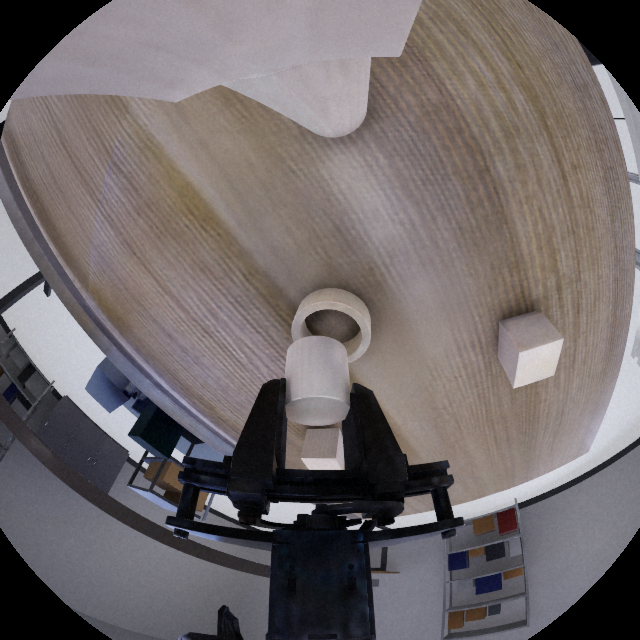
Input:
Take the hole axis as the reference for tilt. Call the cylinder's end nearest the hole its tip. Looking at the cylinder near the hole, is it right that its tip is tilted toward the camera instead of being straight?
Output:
Yes
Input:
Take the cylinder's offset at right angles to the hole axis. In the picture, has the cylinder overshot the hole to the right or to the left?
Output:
It has overshot to the left.
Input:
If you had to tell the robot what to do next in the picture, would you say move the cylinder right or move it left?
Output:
I'd say move it right.
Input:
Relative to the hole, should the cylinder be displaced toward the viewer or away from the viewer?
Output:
Toward the viewer
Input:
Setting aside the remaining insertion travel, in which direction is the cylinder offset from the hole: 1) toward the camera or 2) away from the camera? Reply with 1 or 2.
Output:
2
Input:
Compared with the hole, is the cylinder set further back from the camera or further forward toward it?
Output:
Further back
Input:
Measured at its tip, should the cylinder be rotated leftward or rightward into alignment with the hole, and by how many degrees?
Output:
Rightward, 10°
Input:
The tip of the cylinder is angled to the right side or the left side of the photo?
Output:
It is angled to the left side.
